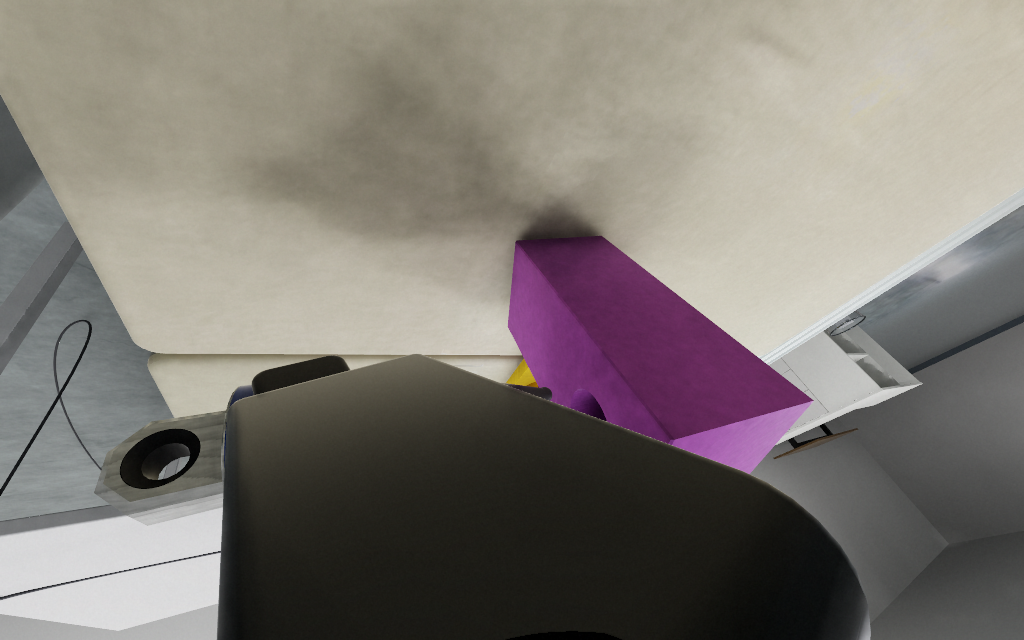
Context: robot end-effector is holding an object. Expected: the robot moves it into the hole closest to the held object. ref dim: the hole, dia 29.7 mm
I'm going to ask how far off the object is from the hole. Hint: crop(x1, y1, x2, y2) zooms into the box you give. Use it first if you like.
crop(460, 300, 700, 540)
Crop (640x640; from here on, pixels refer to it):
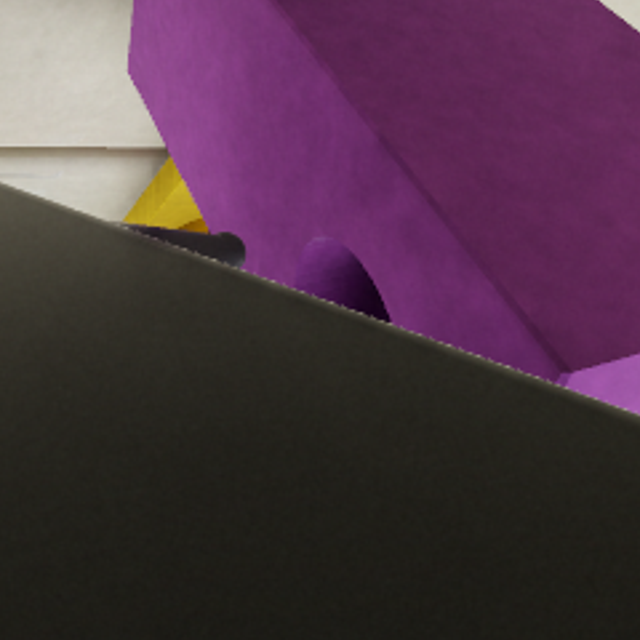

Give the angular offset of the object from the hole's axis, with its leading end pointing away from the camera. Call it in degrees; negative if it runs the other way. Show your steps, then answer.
If it were straight, the object would be seen about 68° from end-on
It's seen about 60° from end-on
Its back end leans 68 - 60 = 8° closer to the camera, so its leading end points farther from the camera
Final answer: 8

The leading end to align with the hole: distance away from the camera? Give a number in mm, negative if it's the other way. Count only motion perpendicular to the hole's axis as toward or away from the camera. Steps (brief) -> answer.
Leading end at [243, 249], hole at [343, 340]
Gap along the axis ≈ 11.4 mm
Pushed straight in, it lands at [312, 235]
Its miss has a component of 3.0 px farther from the camera
Scale that way ≈ 3.04 px/mm
Offset = 3.0 / 3.04 = 1.0 mm
Final answer: -1.0

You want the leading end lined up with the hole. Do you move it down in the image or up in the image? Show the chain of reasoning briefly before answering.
Leading end at [243, 249], hole at [343, 340]
Gap along the axis ≈ 11.4 mm
Pushed straight in, it lands at [312, 235]
Its miss has a component of 109.2 px up in the image
Scale that way ≈ 7.11 px/mm
Offset = 109.2 / 7.11 = 15.4 mm
Final answer: down

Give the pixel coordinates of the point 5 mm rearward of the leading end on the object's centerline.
[213, 255]

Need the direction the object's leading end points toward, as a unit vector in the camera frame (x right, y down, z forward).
[0.90, -0.07, 0.44]

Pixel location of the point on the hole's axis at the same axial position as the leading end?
[272, 357]

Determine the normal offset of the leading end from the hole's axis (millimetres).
15.4
